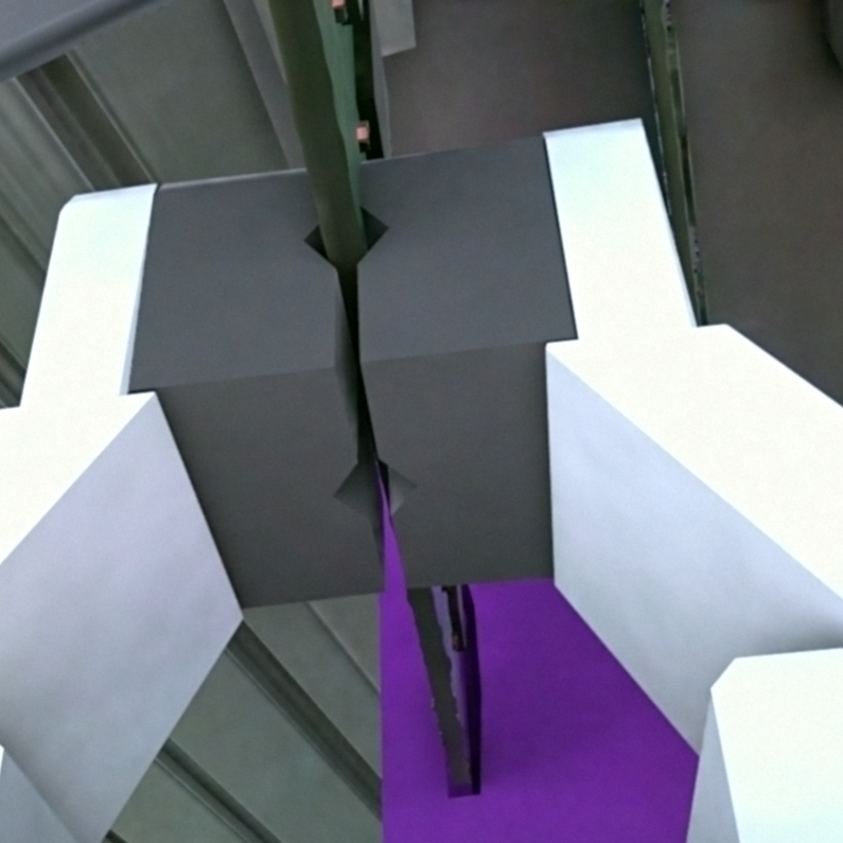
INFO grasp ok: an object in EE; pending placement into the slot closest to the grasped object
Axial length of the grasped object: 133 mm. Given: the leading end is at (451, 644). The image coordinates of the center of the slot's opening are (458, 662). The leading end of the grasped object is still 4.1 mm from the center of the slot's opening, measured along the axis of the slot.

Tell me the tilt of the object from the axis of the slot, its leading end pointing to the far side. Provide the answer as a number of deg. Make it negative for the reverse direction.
12
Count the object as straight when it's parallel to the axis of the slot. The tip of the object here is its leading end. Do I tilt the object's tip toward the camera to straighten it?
Yes.
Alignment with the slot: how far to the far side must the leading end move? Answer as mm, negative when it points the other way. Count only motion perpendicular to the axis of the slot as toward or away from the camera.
0
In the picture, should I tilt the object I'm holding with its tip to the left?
No
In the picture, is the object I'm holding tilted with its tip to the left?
Yes
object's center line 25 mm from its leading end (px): (429, 526)
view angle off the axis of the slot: 36°
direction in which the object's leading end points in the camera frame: [0.15, 0.49, 0.86]
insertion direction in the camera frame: [0.30, 0.61, 0.73]
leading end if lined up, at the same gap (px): (449, 642)
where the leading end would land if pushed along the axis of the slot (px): (460, 665)
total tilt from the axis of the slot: 13°
